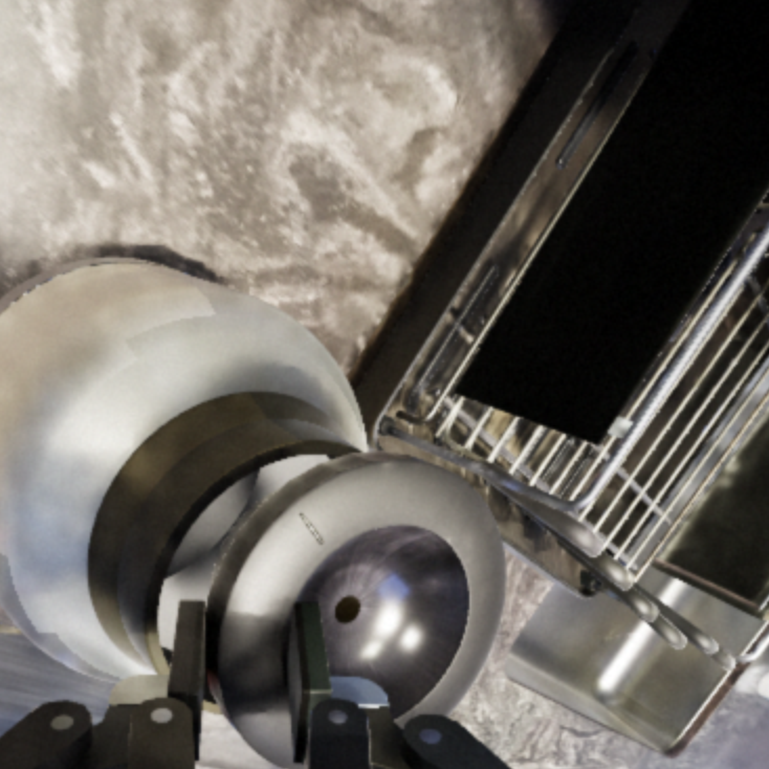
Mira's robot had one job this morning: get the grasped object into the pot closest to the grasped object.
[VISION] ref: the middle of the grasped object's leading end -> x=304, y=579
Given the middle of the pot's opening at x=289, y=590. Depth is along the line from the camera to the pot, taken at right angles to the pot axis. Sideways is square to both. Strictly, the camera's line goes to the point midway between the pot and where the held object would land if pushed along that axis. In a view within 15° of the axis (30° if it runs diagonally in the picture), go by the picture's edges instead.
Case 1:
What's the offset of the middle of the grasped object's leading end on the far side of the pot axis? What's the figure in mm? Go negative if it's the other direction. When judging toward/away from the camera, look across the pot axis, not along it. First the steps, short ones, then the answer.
Leading end at x=304, y=579, pot at x=289, y=590
Gap along the axis ≈ 7.7 mm
Pushed straight in, it lands at x=291, y=569
Its miss has a component of 11.7 px nearer to the camera
Scale that way ≈ 2.23 px/mm
Offset = 11.7 / 2.23 = 5.2 mm
Final answer: -5.2

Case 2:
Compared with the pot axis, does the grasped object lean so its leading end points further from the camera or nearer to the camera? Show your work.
Leading end at x=304, y=579
30 mm back along its center line: x=356, y=615
If it were straight, that would be at x=362, y=627
The difference has a component of 10.9 px nearer to the camera
At about 2.31 px/mm, that's 10.9 / 2.31 = 4.7 mm
Its tail end leans asin(4.7 / 30) = 9° that way, so its leading end points further from the camera
Final answer: further
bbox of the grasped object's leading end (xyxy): [209, 478, 389, 672]
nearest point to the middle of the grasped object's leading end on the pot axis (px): x=301, y=601
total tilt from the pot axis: 9 degrees
